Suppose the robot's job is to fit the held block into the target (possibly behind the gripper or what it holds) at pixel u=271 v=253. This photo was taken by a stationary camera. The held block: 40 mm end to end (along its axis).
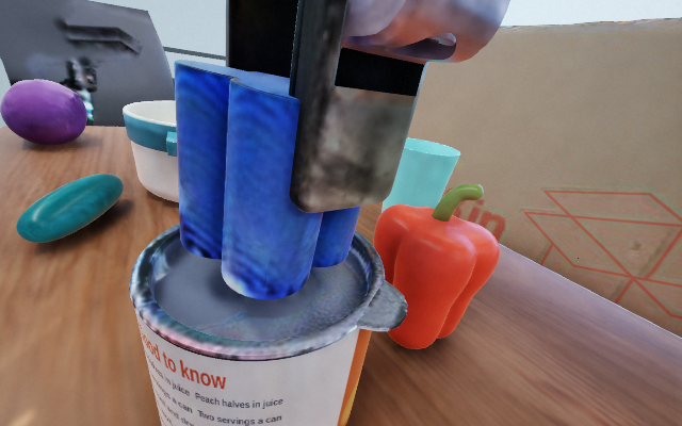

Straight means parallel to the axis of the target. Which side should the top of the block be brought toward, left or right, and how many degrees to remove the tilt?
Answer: Left, 4°
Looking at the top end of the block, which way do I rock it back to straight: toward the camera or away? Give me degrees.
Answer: Away from the camera, 2°
